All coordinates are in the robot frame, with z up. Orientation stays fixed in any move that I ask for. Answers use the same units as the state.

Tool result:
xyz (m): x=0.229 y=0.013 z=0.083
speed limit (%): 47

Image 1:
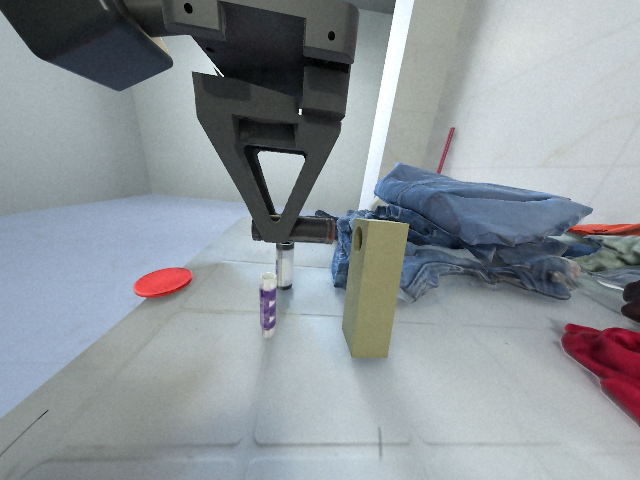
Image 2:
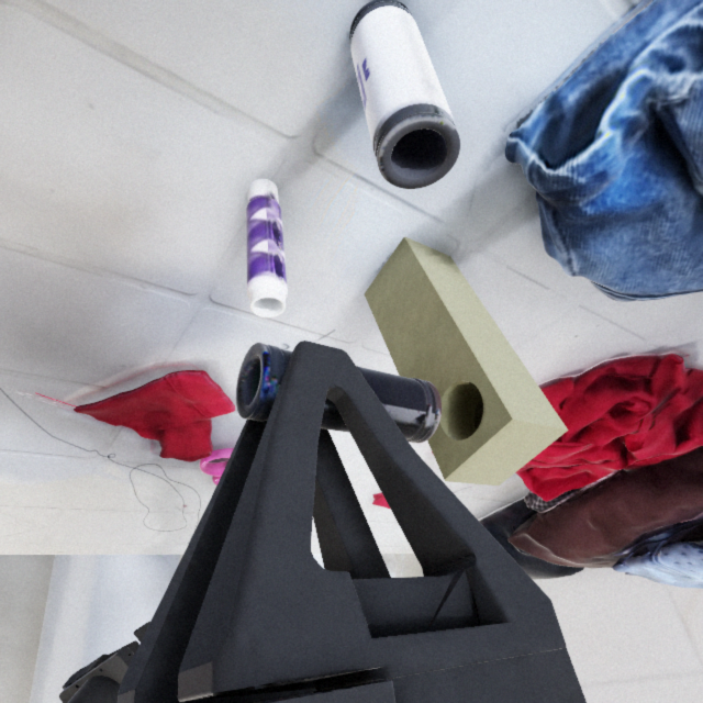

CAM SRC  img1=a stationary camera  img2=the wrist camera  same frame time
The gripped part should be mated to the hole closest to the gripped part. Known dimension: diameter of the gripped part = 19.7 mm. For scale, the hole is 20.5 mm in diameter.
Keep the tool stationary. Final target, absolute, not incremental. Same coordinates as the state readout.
x=0.229 y=0.013 z=0.083
